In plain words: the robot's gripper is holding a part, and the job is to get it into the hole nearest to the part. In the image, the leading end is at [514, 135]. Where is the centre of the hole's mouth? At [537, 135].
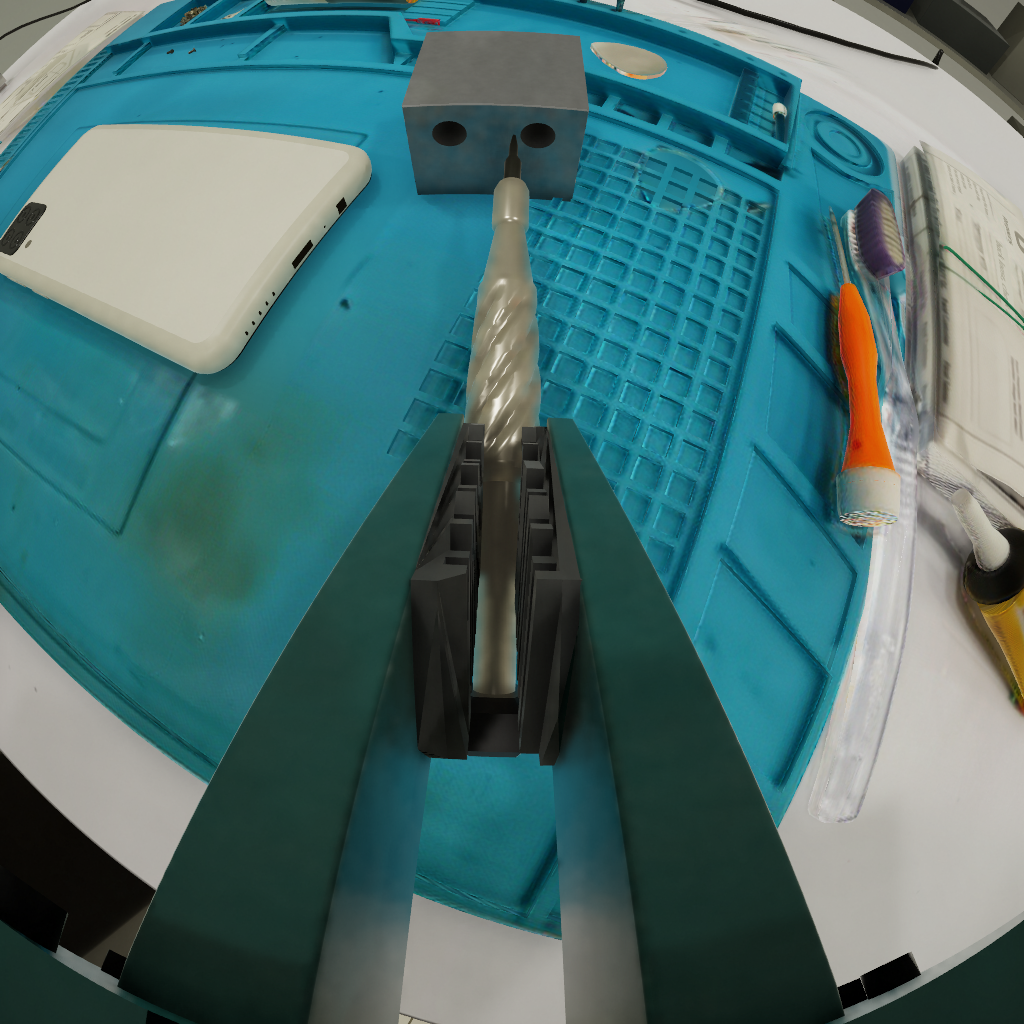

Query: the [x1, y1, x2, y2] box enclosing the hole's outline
[520, 123, 555, 148]
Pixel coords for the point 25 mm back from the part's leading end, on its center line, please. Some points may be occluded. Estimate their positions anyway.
[510, 209]
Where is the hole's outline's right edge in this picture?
[555, 136]
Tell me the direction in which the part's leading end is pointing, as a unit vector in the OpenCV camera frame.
[0.03, -0.99, 0.11]
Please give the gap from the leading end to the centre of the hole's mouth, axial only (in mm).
3
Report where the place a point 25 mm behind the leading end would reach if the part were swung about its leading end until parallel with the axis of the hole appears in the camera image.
[510, 205]
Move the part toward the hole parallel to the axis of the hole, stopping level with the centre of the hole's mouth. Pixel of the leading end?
[514, 128]
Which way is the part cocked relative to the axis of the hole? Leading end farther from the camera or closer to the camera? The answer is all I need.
closer
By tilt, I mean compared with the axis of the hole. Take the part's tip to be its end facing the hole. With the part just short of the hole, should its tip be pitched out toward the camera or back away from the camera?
Back away from the camera
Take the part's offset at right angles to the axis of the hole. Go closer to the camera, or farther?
Farther.
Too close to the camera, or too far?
Too close.
